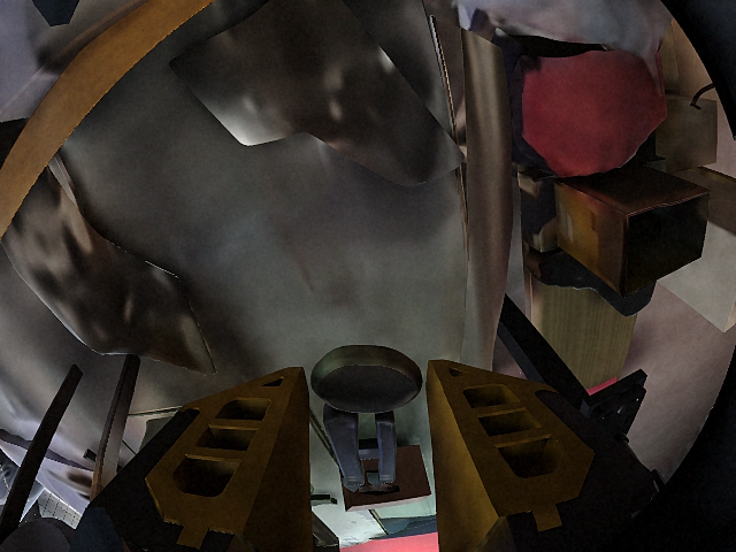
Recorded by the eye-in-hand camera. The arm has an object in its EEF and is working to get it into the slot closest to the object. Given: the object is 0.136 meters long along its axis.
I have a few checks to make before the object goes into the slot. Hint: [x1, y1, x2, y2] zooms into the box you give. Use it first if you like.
[260, 362, 450, 552]
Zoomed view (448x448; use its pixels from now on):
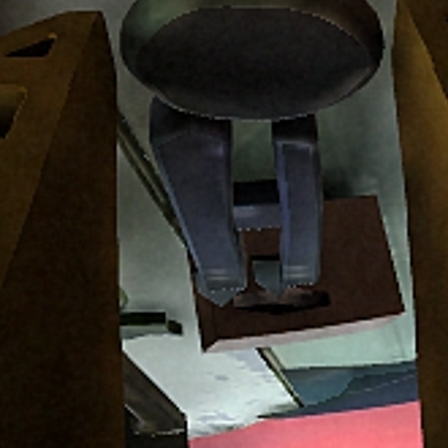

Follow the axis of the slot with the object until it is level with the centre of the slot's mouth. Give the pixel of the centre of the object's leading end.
(230, 318)

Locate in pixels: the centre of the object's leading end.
(250, 300)

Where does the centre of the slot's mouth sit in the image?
(282, 301)

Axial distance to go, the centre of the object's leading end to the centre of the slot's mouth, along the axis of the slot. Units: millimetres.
23.7 mm

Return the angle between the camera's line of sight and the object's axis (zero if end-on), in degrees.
15

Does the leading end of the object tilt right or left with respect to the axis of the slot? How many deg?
15° right

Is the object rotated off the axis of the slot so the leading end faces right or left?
right

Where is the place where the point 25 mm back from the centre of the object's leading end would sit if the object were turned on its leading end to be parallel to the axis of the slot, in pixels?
(275, 275)

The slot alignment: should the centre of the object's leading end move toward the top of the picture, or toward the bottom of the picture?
up

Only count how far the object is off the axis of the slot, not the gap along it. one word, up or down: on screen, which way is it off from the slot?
down

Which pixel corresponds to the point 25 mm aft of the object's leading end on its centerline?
(245, 273)

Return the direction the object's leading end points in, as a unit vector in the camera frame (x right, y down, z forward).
[0.04, 0.76, 0.64]
